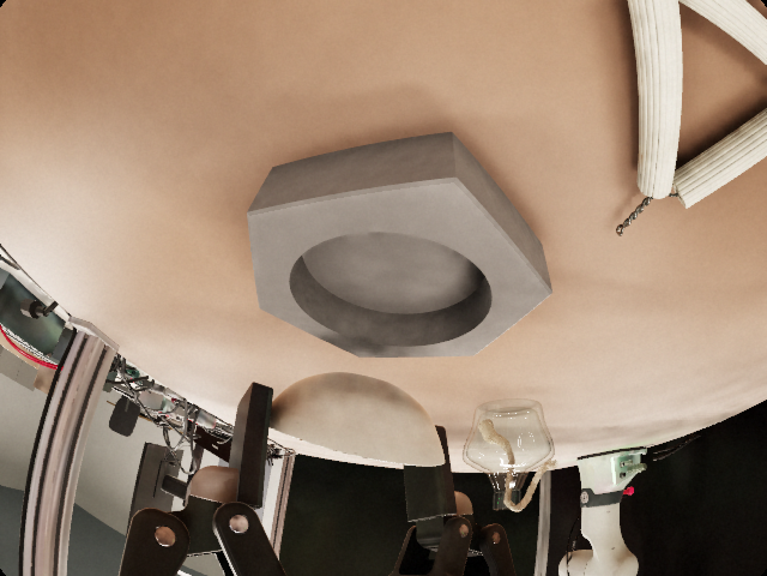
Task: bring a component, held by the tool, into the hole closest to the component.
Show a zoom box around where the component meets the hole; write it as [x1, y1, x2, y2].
[210, 220, 550, 560]
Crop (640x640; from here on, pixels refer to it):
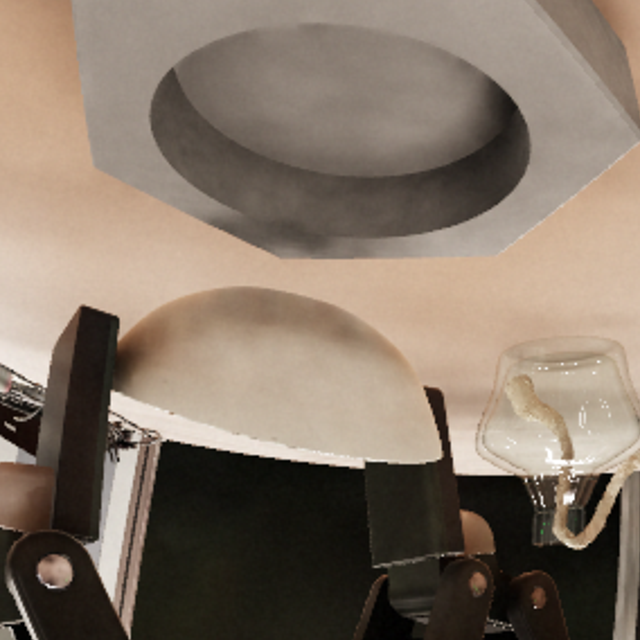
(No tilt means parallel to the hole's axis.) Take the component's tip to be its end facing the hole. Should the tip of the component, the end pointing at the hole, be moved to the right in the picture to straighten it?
No
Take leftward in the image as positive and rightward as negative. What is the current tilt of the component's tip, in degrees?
-5°
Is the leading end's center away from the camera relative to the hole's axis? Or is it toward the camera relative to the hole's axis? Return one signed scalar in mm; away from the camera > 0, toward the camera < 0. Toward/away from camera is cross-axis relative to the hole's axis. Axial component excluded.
27.6
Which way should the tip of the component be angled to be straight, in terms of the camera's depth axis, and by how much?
Away from the camera, 11°
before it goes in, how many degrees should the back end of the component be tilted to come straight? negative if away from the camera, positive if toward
+11°
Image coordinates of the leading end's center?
[293, 298]
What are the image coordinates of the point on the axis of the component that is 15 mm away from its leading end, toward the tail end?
[276, 373]
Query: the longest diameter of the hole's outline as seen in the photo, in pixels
383
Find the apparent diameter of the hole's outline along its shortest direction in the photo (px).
211
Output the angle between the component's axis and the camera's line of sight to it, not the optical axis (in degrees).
83
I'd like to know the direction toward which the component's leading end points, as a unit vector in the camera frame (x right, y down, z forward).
[0.21, -0.90, 0.39]
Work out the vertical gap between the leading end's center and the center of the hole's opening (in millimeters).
16.1
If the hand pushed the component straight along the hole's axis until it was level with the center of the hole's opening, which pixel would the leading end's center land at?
[304, 224]
